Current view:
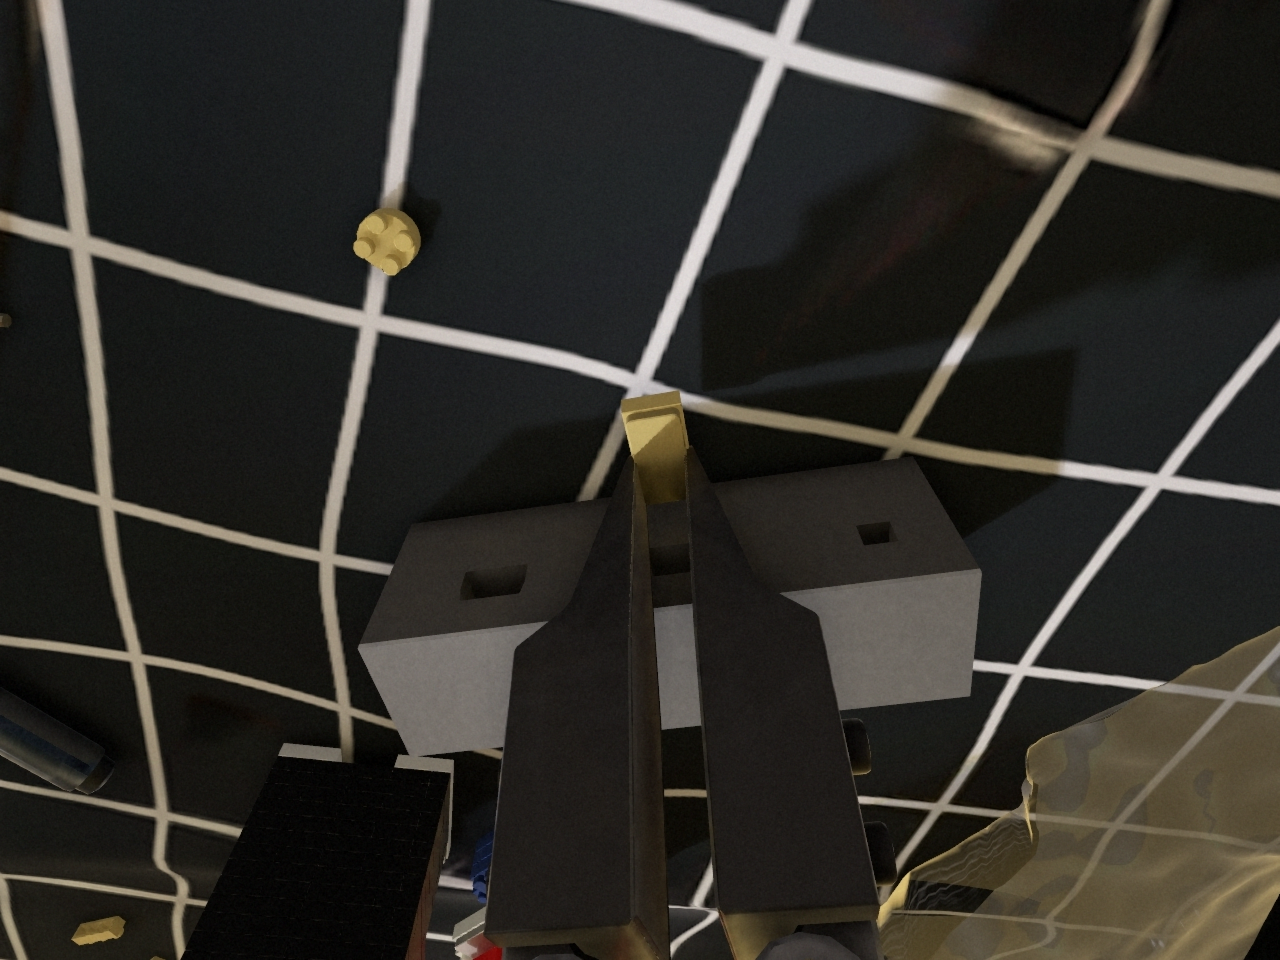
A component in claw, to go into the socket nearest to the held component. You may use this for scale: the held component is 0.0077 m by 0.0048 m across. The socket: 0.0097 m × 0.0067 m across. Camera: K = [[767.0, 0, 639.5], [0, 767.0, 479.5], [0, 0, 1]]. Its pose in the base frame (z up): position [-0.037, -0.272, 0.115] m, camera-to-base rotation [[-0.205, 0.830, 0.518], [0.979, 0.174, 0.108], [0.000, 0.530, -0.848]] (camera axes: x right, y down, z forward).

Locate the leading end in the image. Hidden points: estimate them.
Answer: (669, 493)

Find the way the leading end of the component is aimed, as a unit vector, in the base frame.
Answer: [0.92, 0.37, -0.16]

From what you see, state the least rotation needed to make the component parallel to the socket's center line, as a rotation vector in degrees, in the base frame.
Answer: [3, -8, -1]

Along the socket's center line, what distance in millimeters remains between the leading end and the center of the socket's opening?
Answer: 9 mm

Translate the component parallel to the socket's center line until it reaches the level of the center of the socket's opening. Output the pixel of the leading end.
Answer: (677, 545)

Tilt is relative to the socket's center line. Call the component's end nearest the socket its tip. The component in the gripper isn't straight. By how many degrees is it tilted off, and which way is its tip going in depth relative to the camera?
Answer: 9°, tip away from the camera

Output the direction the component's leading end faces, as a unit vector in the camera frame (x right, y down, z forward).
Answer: [0.18, 0.74, 0.65]

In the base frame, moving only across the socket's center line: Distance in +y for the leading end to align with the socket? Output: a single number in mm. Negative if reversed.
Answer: 0

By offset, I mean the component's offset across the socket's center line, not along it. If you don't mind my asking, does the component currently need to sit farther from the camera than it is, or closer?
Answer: closer

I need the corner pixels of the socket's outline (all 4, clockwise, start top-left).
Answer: (647, 548), (712, 539), (716, 568), (647, 577)

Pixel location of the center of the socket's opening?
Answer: (680, 558)

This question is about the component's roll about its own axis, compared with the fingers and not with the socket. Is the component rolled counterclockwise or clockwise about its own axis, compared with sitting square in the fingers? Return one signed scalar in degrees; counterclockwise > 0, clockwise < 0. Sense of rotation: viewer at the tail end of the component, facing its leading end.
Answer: 2

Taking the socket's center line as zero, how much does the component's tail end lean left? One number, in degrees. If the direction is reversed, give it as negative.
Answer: 2

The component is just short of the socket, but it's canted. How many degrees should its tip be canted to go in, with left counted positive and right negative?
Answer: +2°

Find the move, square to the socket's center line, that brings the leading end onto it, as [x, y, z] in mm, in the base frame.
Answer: [-0.1, 0.3, 3.2]
